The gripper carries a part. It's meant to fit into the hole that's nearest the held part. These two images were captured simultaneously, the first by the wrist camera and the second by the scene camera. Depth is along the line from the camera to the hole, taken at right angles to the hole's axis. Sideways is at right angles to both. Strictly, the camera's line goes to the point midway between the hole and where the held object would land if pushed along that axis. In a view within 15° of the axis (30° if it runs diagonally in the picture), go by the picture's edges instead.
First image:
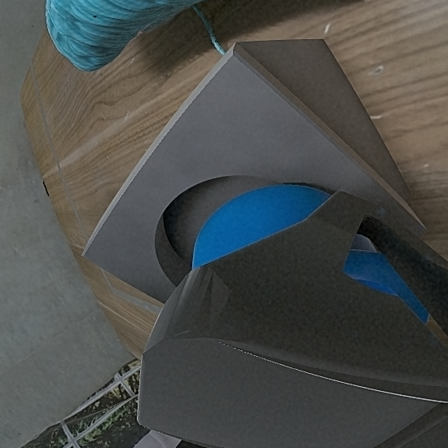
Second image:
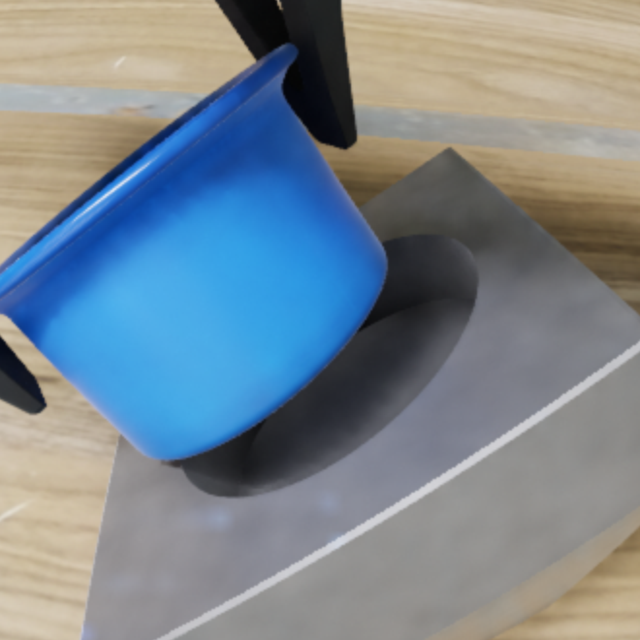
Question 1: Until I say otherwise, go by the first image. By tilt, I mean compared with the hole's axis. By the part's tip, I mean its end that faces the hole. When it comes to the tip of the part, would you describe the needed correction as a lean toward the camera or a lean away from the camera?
Away
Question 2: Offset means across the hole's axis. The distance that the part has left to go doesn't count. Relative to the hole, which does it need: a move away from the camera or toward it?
away
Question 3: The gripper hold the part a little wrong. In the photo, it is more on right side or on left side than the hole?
Right side
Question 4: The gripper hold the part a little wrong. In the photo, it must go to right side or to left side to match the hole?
Left side
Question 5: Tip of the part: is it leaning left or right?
Left.
